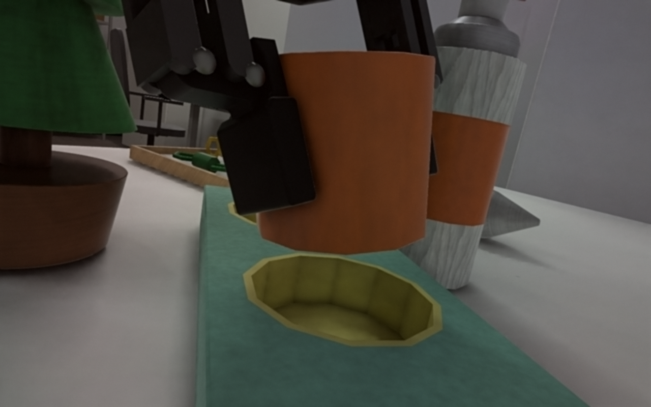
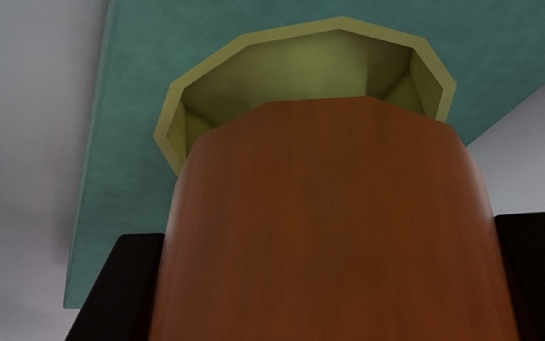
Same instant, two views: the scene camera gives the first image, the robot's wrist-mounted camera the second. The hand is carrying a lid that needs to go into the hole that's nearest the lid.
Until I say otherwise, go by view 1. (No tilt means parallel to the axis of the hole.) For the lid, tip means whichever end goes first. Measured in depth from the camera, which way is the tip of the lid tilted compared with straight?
Away from the camera
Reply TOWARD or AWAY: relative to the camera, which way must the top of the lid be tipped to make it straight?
AWAY
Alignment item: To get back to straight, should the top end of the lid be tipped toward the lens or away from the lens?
The top end should be tipped 2° away from the lens.
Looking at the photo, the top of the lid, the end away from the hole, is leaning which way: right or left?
left
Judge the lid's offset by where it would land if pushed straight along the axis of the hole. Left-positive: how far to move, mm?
-3.7 mm
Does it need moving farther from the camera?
No.
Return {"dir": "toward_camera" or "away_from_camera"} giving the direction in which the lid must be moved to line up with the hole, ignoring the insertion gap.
{"dir": "toward_camera"}
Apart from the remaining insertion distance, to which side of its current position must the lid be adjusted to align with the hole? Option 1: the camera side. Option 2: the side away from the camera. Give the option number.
1
